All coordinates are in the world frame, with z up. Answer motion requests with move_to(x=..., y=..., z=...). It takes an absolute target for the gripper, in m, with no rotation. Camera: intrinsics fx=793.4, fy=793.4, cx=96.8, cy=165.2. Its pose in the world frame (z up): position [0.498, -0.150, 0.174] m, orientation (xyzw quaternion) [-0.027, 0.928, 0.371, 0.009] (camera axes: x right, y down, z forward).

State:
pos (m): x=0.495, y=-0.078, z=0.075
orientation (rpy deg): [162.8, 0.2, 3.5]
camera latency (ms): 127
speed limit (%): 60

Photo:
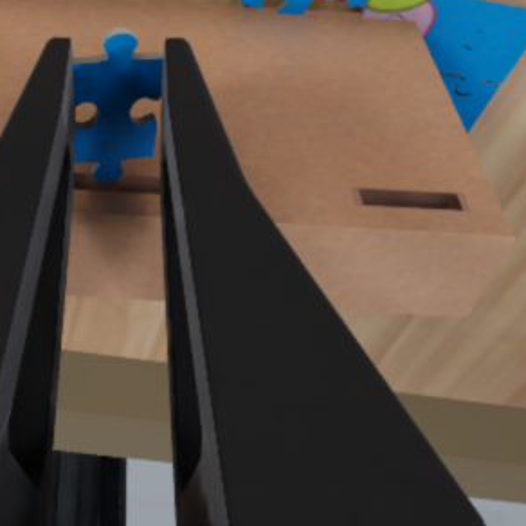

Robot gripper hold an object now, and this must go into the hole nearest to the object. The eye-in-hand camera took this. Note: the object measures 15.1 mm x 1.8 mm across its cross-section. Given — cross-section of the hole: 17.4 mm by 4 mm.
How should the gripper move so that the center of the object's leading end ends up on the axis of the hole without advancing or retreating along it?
move_to(x=0.492, y=-0.078, z=0.075)

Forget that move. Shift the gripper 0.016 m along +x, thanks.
move_to(x=0.511, y=-0.078, z=0.075)
